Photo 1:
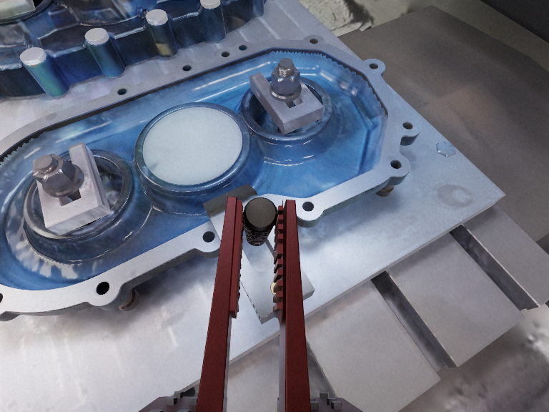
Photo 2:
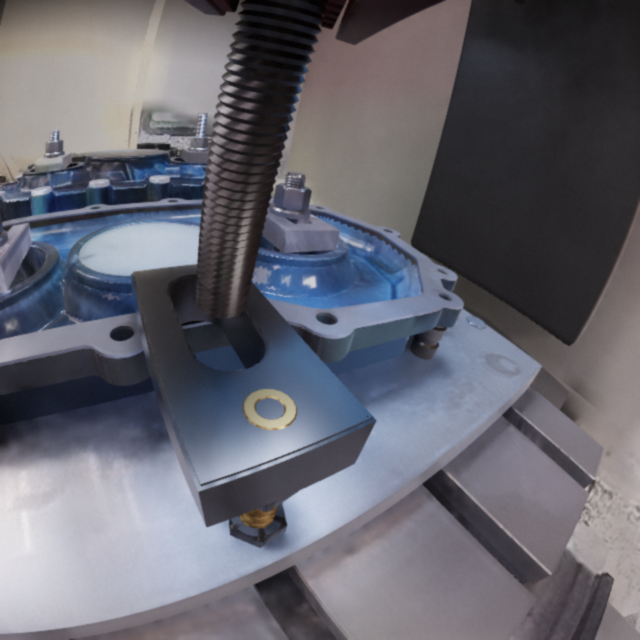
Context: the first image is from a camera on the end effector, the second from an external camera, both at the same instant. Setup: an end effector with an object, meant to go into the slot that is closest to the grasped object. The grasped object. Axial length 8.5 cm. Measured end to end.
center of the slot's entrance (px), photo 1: [253, 240]
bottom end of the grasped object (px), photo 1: [256, 235]
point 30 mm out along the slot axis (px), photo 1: [249, 221]
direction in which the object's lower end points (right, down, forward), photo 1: [-0.08, 0.21, 0.98]
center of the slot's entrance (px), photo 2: [211, 313]
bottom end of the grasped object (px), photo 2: [221, 298]
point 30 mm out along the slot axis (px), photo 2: [217, 209]
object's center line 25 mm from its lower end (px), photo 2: [231, 224]
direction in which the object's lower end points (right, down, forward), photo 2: [-0.30, 0.63, 0.72]
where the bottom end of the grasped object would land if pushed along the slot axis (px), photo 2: [221, 311]
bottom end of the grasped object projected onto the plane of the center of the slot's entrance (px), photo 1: [256, 238]
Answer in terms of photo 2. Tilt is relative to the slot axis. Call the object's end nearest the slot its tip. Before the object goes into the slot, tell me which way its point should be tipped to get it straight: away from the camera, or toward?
Toward
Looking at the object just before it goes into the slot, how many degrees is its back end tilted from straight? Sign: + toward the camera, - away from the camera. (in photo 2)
+17°
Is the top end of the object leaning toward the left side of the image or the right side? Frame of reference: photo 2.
Right side
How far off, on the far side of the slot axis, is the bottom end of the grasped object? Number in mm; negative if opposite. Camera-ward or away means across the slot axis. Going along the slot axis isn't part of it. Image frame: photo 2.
1.3
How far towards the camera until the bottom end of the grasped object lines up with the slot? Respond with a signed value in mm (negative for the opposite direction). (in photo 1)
1.2
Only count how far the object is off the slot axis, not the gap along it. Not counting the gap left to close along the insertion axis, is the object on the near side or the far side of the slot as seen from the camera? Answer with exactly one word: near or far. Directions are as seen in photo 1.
far
